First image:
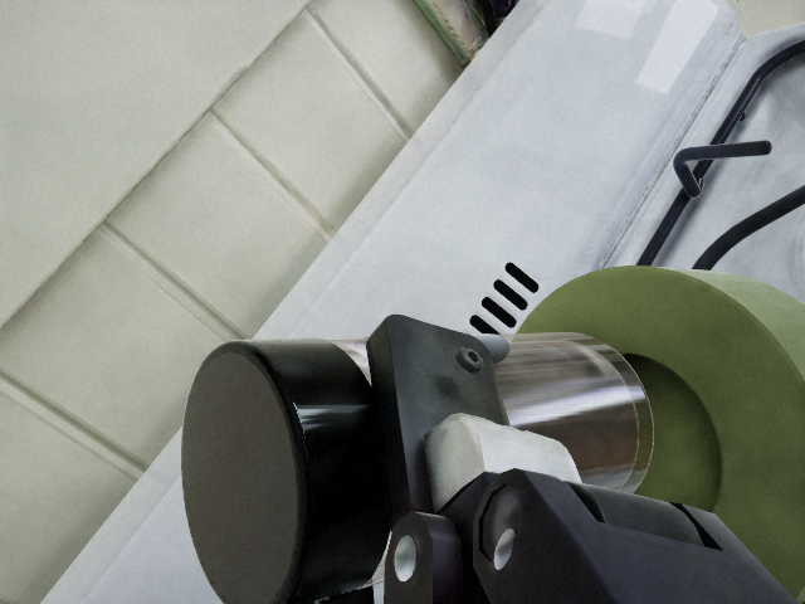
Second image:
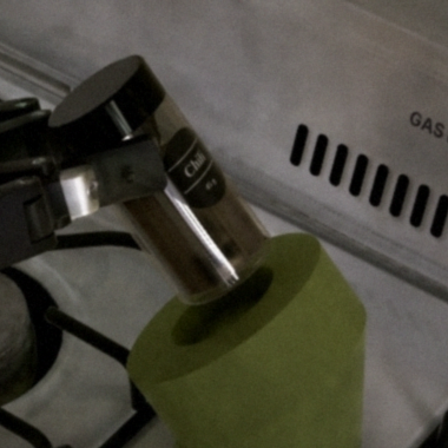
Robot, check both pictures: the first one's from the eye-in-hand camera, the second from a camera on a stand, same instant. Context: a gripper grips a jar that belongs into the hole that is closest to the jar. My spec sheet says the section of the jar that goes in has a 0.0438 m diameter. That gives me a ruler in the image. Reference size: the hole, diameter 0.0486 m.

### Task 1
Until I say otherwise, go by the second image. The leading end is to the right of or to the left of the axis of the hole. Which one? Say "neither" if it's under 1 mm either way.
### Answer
right
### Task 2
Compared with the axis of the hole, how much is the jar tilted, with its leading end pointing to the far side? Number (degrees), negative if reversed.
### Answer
0
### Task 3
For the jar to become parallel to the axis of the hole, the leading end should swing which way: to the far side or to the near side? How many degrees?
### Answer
0°
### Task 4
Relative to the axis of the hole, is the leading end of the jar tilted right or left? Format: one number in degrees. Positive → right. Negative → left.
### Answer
0
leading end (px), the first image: [577, 421]
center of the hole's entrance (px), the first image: [625, 450]
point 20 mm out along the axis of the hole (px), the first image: [574, 461]
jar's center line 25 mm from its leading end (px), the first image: [508, 432]
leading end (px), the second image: [227, 271]
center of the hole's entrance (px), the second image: [221, 305]
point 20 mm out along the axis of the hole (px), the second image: [193, 267]
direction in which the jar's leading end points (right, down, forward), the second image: [0.57, 0.76, 0.32]
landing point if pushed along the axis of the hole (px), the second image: [242, 292]
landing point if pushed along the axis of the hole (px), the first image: [602, 416]
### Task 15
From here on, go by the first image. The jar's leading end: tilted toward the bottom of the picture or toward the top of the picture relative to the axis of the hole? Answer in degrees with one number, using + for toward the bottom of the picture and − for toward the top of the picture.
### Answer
0
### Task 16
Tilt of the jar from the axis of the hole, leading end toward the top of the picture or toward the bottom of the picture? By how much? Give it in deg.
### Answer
0°
